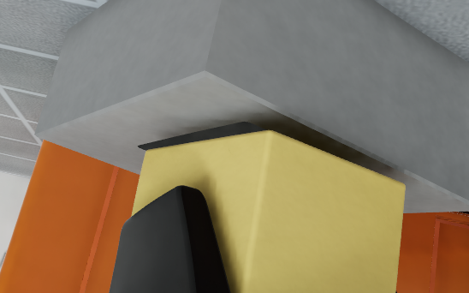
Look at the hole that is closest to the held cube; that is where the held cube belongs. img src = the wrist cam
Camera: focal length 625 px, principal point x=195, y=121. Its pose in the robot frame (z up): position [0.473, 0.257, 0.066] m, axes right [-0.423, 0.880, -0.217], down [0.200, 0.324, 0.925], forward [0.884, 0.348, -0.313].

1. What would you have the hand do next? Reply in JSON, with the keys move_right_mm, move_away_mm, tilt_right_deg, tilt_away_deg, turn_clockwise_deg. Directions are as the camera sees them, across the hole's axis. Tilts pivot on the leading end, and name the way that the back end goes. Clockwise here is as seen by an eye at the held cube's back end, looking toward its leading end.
{"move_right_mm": -2.7, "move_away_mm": 17.9, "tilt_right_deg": -3, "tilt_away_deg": -3, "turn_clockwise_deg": -3}

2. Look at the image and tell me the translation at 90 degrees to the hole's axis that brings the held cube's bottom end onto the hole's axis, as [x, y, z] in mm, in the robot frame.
[17.0, 6.2, 0.0]

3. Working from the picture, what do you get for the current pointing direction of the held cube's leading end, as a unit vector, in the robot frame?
[-0.02, -0.06, -1.00]

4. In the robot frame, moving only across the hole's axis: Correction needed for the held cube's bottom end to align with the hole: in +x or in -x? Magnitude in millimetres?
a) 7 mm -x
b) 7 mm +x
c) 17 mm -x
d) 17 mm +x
d

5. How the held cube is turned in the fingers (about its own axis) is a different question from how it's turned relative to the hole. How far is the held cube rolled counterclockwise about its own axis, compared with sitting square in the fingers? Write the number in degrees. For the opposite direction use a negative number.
-6

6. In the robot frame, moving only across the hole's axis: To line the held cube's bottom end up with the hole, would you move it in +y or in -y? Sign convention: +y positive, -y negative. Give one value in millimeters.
6
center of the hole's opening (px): x=256, y=165
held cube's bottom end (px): x=270, y=165
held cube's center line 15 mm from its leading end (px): x=259, y=246
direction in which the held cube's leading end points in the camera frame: [0.17, -0.95, 0.27]
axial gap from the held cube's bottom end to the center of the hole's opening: 4 mm
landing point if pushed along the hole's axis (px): x=274, y=143
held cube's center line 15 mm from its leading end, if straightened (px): x=255, y=244
